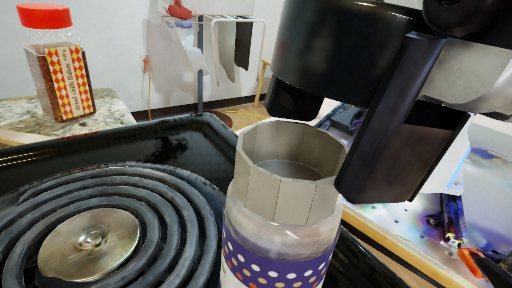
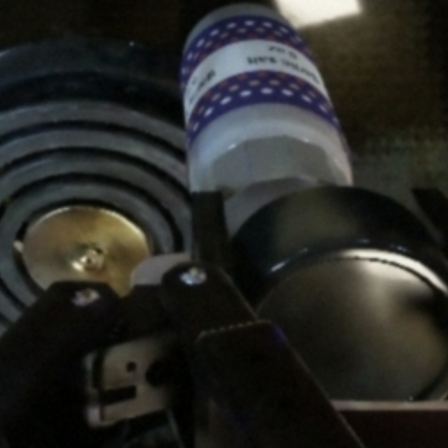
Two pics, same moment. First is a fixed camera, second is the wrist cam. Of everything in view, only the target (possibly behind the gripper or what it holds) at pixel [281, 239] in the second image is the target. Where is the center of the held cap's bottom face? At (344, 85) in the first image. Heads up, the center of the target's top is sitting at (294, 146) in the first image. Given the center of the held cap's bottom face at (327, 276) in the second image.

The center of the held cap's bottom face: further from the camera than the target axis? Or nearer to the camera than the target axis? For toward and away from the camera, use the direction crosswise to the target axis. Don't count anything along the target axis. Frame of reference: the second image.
nearer
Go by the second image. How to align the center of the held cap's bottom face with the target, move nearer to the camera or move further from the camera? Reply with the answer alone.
further
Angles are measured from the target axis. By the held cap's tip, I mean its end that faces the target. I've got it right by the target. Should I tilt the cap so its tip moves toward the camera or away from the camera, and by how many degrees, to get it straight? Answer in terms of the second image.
Tip toward the camera, 6°
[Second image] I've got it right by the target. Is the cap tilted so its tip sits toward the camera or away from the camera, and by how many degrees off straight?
Tip away from the camera, 6°
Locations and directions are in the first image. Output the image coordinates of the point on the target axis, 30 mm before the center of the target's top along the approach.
(312, 56)
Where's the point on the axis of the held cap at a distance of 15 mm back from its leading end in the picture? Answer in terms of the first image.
(363, 31)
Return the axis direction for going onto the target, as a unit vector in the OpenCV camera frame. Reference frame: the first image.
[-0.10, 0.85, 0.52]
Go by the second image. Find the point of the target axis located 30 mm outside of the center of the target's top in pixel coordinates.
(302, 331)
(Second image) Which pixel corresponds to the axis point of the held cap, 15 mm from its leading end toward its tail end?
(343, 324)
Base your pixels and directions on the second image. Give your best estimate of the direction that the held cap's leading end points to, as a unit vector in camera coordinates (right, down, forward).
[0.01, -0.38, 0.93]
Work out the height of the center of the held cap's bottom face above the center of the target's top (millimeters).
23.4
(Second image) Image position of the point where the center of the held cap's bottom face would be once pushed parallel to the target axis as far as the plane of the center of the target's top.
(308, 209)
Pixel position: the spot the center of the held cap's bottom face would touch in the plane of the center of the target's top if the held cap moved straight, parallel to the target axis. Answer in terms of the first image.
(325, 153)
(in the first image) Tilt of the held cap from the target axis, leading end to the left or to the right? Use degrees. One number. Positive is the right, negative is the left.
-5
